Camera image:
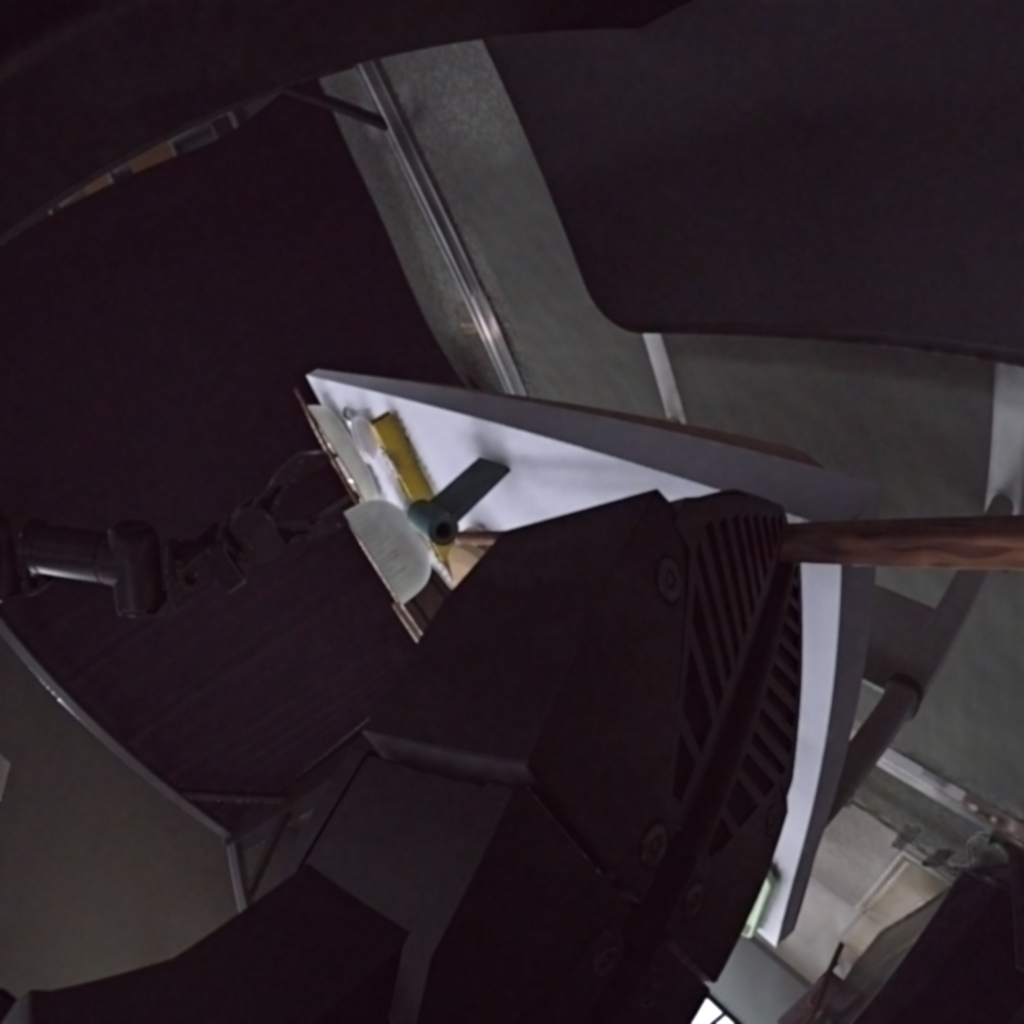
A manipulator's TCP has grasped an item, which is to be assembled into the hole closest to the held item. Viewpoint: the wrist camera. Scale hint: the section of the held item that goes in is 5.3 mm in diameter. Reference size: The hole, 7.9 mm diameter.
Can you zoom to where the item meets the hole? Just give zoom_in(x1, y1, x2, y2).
zoom_in(400, 490, 500, 590)
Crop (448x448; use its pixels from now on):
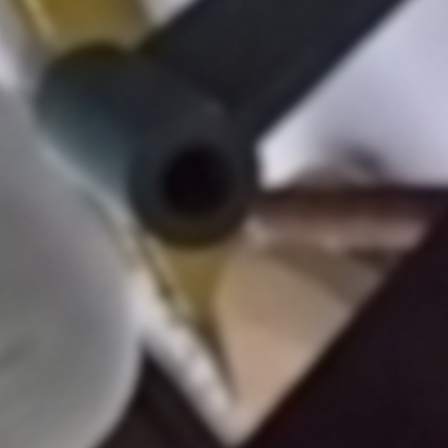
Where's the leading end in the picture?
[272, 210]
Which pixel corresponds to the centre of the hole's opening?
[196, 181]
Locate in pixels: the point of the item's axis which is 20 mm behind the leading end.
[362, 212]
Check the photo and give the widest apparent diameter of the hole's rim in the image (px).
82 px
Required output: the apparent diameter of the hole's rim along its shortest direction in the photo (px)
73 px
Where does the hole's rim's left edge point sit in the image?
[157, 186]
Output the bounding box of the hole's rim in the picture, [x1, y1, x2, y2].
[157, 141, 234, 220]
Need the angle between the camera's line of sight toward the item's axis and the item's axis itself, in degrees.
23°
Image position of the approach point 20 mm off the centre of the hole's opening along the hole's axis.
[273, 238]
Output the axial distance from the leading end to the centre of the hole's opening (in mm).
9.1 mm
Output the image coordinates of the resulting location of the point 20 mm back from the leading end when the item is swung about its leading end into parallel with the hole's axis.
[358, 271]
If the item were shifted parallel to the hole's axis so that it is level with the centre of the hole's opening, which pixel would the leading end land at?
[237, 185]
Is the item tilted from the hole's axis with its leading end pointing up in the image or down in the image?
down
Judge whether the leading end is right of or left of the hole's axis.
right
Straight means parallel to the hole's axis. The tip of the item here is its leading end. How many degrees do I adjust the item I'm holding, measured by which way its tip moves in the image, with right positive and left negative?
2°
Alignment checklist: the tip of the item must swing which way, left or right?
right
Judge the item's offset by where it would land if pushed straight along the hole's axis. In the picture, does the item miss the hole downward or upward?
It misses downward in the picture.
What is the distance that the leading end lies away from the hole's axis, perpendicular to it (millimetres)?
4.3 mm
